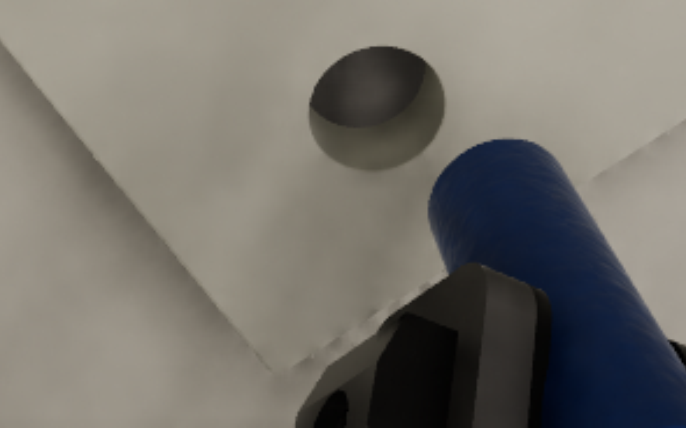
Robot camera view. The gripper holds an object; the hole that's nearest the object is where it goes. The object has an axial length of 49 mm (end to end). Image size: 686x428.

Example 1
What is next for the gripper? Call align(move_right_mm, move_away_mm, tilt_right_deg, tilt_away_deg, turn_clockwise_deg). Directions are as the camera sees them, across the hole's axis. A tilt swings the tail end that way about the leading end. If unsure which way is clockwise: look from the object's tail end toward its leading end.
align(-8.6, -3.8, 0, -1, 0)
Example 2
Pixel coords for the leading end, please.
(497, 201)
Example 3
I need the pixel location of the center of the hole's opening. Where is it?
(377, 110)
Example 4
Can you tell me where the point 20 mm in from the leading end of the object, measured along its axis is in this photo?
(549, 304)
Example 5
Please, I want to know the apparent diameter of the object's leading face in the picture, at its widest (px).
146
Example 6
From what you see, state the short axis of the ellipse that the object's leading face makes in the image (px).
122
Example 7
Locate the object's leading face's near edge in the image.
(473, 143)
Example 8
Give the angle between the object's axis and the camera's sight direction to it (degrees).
33
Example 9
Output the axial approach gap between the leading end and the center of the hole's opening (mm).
24
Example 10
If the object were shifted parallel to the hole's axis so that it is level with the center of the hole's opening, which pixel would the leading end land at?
(452, 107)
